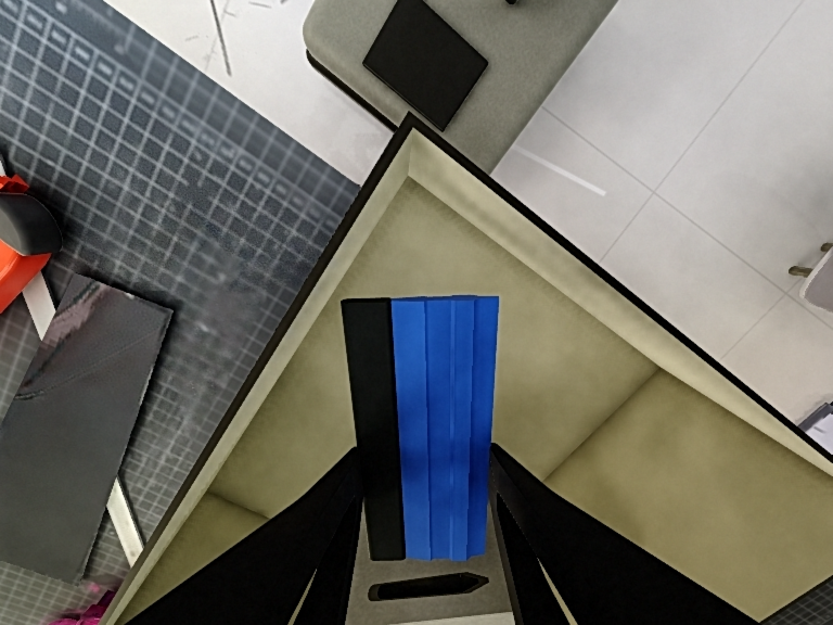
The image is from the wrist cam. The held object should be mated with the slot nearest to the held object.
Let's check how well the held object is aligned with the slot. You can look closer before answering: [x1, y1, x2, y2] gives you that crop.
[210, 115, 720, 625]
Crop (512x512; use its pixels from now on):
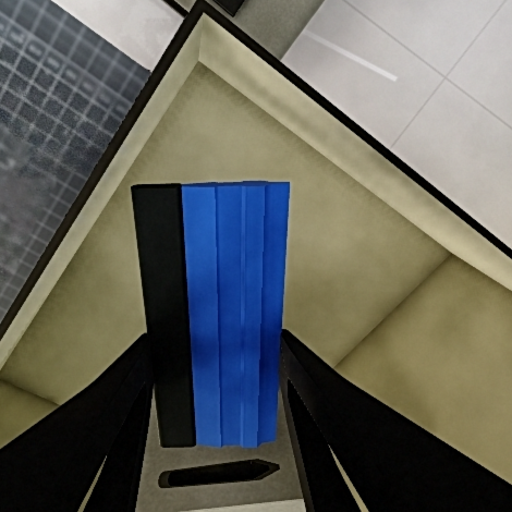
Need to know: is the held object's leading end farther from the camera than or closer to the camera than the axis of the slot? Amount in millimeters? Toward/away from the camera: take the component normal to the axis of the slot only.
9.2 mm closer
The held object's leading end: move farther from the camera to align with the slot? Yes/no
yes
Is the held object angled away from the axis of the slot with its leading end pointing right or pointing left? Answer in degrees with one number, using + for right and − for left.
-7.8
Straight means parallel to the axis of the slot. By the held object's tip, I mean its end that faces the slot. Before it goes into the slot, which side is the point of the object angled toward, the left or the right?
It's angled toward the left.
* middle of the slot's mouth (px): (218, 473)
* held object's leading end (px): (217, 440)
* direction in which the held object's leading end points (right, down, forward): [0.03, 0.95, 0.32]
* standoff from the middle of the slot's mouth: 32.6 mm
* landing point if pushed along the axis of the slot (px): (230, 496)
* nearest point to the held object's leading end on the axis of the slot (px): (205, 419)
